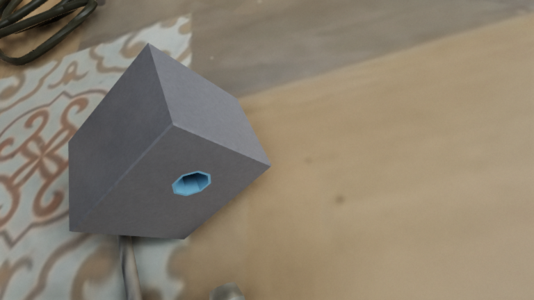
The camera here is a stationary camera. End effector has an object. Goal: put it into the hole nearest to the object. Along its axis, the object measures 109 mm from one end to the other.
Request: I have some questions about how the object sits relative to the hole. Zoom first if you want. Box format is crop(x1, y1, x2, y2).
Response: crop(110, 90, 320, 300)
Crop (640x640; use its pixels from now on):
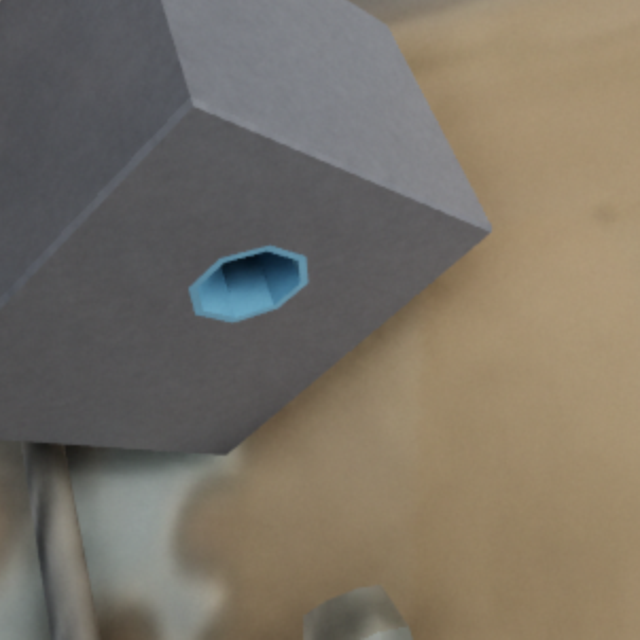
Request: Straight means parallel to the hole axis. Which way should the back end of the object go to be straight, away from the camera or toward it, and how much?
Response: Toward the camera, 3 degrees.
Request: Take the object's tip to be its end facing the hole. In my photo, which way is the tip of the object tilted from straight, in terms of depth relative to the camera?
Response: Toward the camera
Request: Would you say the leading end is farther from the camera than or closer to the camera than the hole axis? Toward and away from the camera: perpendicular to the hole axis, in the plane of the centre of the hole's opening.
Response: farther
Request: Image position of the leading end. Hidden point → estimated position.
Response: (342,603)
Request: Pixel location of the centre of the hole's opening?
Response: (250,285)
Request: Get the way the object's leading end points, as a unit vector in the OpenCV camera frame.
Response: [-0.38, -0.76, 0.53]
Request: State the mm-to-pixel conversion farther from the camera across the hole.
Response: 5.3
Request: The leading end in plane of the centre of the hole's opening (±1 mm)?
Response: no
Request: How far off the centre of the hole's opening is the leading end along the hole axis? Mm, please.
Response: 30.9 mm
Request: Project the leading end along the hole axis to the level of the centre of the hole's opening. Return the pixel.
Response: (260,333)
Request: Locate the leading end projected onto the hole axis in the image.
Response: (338,571)
